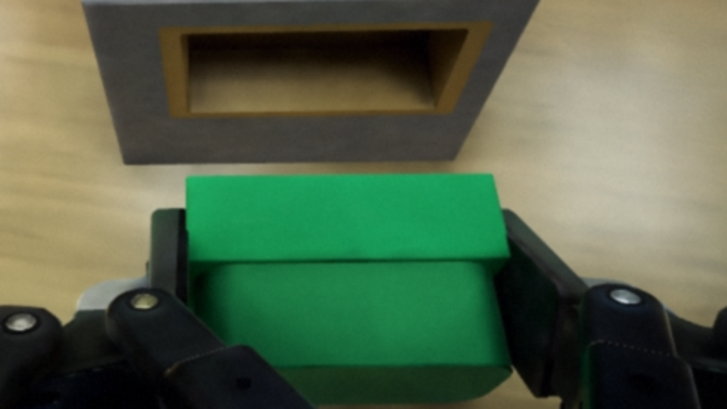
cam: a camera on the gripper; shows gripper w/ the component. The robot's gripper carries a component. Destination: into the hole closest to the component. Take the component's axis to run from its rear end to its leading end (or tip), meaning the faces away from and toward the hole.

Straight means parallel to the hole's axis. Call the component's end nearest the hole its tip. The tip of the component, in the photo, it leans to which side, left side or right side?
left

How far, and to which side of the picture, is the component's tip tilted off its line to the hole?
2° to the left

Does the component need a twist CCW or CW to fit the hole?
It needs a 3° twist CCW.

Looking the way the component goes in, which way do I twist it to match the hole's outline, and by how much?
Counterclockwise, 3°

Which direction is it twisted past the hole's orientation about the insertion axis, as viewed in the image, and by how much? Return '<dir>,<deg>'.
clockwise,3

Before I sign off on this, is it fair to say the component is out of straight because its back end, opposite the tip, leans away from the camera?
No

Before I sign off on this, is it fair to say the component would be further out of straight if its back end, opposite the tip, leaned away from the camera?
No
